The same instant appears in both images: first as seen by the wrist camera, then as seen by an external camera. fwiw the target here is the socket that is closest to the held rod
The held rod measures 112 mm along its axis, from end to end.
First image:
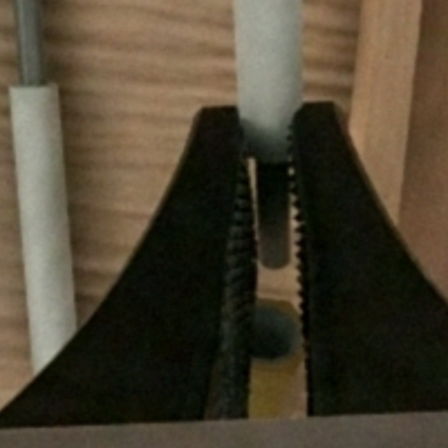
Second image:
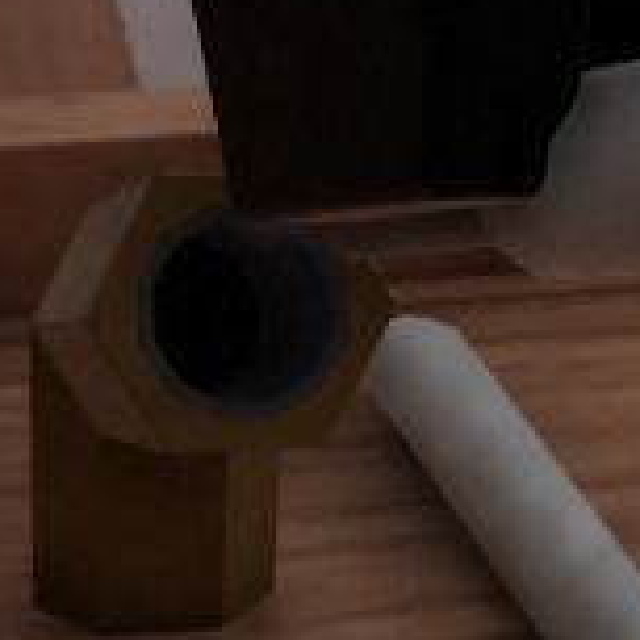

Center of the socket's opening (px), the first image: [264, 333]
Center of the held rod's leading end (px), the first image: [274, 259]
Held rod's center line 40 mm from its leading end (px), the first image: [269, 32]
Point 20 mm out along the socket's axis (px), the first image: [290, 246]
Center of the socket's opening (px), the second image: [243, 311]
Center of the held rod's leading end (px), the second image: [356, 211]
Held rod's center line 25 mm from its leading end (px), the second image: [592, 176]
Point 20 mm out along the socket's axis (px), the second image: [300, 306]
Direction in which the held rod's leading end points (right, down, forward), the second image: [-0.36, -0.11, 0.93]
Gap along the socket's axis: 21.4 mm
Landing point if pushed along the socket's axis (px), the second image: [288, 228]
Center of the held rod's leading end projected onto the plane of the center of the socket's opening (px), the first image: [246, 354]
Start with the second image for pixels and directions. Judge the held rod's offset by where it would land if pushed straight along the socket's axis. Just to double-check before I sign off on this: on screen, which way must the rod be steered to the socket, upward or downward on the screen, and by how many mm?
Downward, 4.5 mm
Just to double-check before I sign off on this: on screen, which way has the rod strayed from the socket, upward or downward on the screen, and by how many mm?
Upward, 4.5 mm
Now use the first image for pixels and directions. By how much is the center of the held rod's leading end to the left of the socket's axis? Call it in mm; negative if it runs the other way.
1.7
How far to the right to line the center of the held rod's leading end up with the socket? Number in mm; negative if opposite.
1.7
